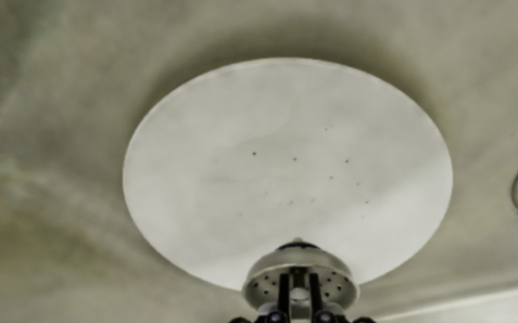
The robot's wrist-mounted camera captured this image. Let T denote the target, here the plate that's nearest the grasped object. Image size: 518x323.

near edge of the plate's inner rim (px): [282, 74]
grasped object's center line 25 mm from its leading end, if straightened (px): [297, 265]
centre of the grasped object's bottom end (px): [297, 239]
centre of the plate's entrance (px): [286, 228]
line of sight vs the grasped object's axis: 51°
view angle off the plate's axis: 50°

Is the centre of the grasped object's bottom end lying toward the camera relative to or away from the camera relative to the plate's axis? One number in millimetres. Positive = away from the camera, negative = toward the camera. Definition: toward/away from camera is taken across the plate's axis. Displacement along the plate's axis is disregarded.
+10
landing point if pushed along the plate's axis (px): [297, 236]
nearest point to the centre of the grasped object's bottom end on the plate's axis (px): [286, 231]
